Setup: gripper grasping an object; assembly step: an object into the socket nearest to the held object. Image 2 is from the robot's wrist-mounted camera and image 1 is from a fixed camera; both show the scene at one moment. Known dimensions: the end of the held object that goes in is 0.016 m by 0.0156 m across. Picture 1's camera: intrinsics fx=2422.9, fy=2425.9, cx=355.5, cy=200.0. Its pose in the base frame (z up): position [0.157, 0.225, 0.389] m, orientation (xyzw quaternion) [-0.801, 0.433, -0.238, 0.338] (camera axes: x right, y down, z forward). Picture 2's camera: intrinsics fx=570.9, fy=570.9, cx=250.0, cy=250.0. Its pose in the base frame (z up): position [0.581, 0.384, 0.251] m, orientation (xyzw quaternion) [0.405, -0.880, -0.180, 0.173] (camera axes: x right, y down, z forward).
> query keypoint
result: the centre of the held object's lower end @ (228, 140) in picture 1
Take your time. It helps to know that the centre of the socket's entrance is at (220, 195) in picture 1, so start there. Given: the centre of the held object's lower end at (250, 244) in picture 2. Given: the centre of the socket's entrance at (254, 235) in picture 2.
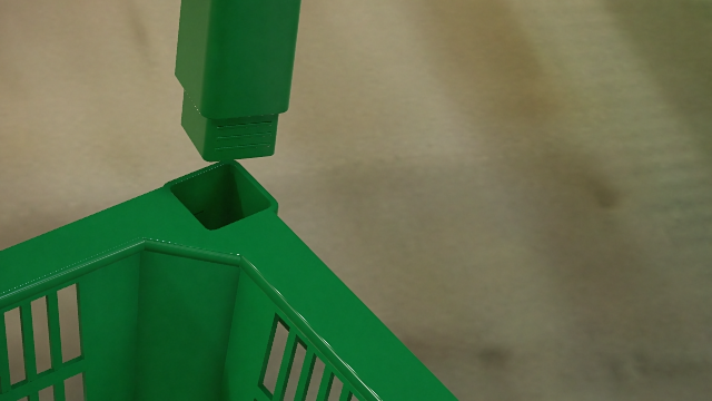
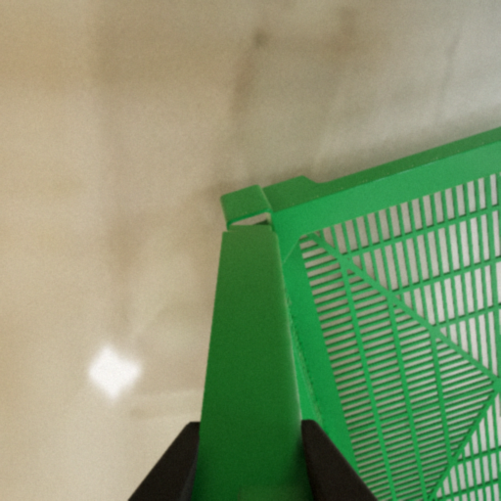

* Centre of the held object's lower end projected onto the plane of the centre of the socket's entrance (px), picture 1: (225, 183)
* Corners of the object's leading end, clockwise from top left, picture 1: (180, 125), (251, 118), (276, 156), (204, 163)
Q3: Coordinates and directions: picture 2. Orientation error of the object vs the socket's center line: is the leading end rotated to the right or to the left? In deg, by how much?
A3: Right, 6.8°
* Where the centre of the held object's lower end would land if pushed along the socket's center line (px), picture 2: (245, 231)
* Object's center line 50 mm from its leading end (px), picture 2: (251, 309)
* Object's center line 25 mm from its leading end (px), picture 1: (239, 33)
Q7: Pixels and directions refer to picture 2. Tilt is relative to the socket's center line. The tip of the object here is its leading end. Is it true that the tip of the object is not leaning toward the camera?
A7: Yes
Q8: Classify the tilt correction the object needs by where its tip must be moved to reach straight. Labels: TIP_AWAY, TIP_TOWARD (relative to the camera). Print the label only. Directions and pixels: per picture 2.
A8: TIP_TOWARD
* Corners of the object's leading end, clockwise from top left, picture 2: (228, 224), (271, 224), (271, 263), (229, 264)
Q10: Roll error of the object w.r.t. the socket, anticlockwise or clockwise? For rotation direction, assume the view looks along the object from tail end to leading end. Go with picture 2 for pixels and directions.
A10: Clockwise
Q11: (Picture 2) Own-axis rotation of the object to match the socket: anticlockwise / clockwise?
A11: Anticlockwise
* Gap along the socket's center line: 11.7 mm
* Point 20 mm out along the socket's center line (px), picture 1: (225, 122)
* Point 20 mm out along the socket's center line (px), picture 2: (264, 259)
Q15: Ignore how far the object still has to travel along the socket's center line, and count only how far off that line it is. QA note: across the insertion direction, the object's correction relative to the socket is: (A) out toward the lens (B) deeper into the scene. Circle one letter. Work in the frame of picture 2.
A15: B
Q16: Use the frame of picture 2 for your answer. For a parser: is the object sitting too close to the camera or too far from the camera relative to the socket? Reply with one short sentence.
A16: It is too close to the camera.
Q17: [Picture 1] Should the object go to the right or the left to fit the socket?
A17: It should go to the left.
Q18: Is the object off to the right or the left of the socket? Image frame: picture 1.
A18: It's off to the right.
